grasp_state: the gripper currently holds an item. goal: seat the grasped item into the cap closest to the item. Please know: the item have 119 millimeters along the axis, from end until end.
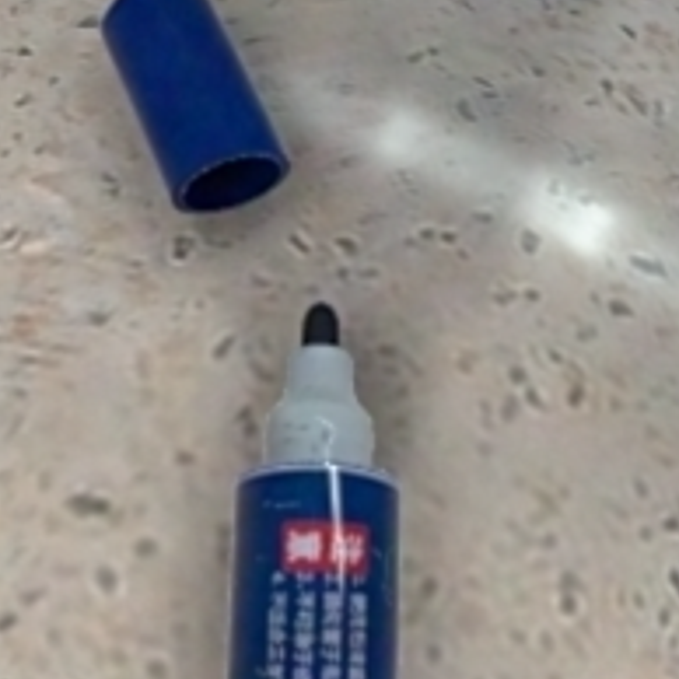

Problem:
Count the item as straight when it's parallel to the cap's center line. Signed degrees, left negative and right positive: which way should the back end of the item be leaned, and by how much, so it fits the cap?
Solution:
+19.3°
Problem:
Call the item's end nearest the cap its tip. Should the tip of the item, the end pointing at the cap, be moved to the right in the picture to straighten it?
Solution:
No
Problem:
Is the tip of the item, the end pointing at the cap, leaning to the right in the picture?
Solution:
Yes
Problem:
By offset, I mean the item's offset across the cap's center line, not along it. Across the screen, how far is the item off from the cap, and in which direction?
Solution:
4.3 mm to the right
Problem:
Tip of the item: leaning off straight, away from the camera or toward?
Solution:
Away
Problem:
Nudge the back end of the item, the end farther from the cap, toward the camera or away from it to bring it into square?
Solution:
Away from it
